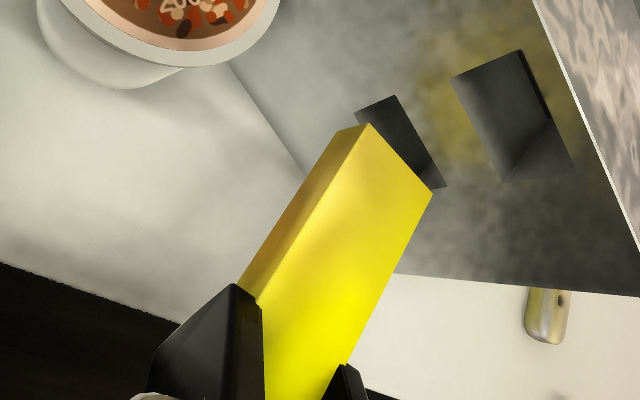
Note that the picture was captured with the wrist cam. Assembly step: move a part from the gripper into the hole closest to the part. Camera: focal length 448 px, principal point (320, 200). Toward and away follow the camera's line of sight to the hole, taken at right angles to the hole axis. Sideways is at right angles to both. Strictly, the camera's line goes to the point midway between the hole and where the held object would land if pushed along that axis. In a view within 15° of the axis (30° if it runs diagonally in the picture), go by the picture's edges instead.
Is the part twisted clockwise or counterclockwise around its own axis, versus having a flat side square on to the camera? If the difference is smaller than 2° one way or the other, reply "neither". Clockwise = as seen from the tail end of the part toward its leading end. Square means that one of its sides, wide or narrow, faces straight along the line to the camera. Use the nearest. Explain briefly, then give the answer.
Across its leading end, its midline runs from (352, 123) to (416, 193)
Square to the camera, that would run from (340, 133) to (432, 187)
So it's rolled about 32° clockwise
So: clockwise
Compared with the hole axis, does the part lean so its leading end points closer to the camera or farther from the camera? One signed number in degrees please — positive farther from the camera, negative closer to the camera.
-8
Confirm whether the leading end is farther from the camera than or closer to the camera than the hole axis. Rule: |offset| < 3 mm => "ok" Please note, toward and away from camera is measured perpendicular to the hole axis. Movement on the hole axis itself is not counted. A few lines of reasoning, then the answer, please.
Leading end at (385, 160), hole at (399, 149)
Gap along the axis ≈ 8.6 mm
Pushed straight in, it lands at (405, 139)
Its miss has a component of 10.8 px closer to the camera
Scale that way ≈ 2.7 px/mm
Offset = 10.8 / 2.7 = 4.0 mm
So: closer
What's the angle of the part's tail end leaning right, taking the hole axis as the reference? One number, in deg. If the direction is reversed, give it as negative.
11
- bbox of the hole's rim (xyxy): [351, 94, 449, 193]
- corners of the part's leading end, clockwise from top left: (334, 128), (371, 118), (437, 192), (397, 194)
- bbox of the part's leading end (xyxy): [334, 118, 437, 194]
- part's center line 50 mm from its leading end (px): (271, 353)
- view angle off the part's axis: 60°
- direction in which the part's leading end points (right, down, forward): [0.50, -0.79, 0.36]
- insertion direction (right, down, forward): [0.62, -0.62, 0.48]
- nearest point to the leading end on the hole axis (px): (380, 169)
